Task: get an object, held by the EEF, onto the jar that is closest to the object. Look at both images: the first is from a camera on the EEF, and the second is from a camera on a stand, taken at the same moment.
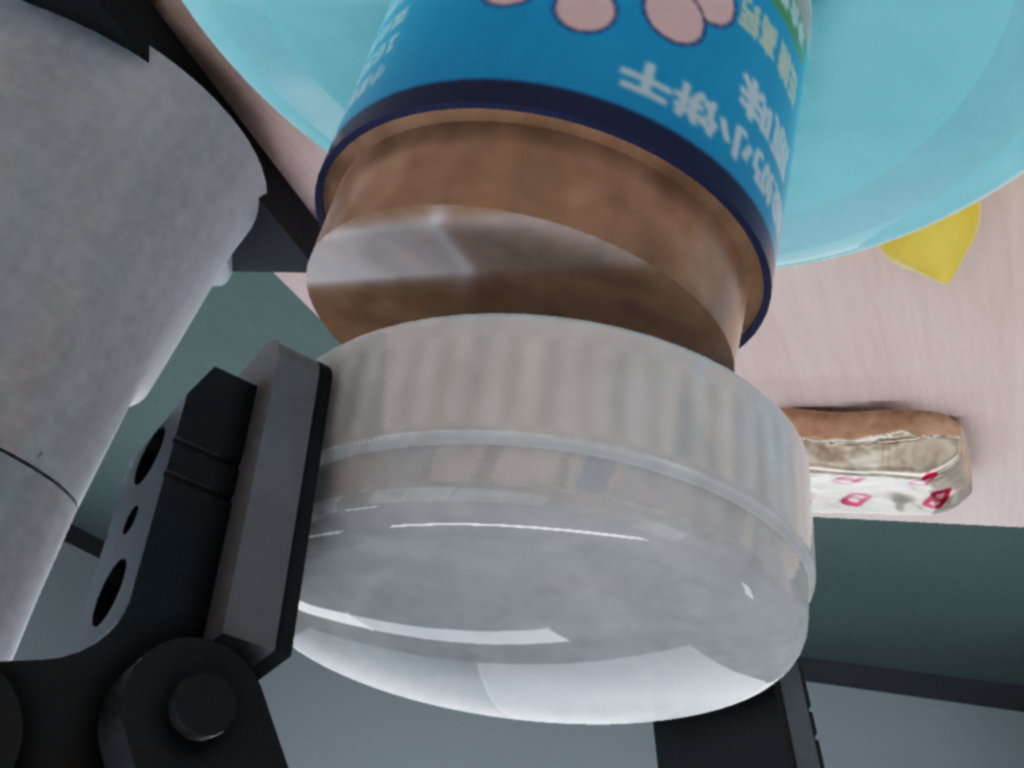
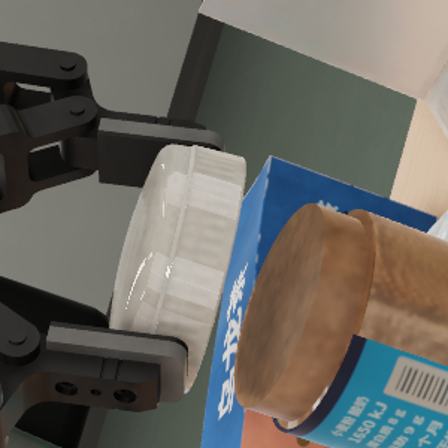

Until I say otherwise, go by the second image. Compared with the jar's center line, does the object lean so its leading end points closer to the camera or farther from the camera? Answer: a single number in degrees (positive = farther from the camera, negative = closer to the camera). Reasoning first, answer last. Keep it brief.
If it were straight, the object would be seen about 76° from end-on
It's seen about 85° from end-on
Its back end leans 85 - 76 = 9° farther from the camera, so its leading end points closer to the camera
So: -9
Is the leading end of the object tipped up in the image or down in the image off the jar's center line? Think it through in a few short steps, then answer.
Leading end at [215, 275]
20 mm back along its center line: [147, 258]
If it were straight, that would be at [151, 253]
The difference has a component of 6.5 px down in the image
At about 3.49 px/mm, that's 6.5 / 3.49 = 1.9 mm
Its back end leans asin(1.9 / 20) = 5° that way, so its leading end points up in the image
So: Up
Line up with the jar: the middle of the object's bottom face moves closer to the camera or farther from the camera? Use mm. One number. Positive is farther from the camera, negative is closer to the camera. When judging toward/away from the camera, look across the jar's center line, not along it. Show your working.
The second image: leading end at [215, 275], jar at [277, 304]
The first image: leading end at [537, 473], jar at [515, 343]
Let g be the gap along the axis, d the offset away from the second image's camera, and s the offset downward in the second image
s ≈ -2.0 mm
In the second image it looks 19.9 mm out along the axis: 0.96 g + 0.28 d = 19.9
In the first image it looks 7.7 mm across the axis (right is positive): 0.93 d - 0.36 s = 7.7
Solving: g = 18.5 mm, d = 7.5 mm
So: -7.5
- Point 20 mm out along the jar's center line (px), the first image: [479, 469]
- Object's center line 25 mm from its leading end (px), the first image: [517, 654]
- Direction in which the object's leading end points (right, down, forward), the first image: [0.11, -0.82, 0.56]
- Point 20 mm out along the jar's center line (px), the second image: [214, 282]
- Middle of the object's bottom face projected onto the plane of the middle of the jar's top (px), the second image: [273, 295]
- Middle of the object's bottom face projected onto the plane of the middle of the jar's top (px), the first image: [568, 355]
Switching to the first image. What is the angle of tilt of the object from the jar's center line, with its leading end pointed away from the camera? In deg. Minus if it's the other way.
8
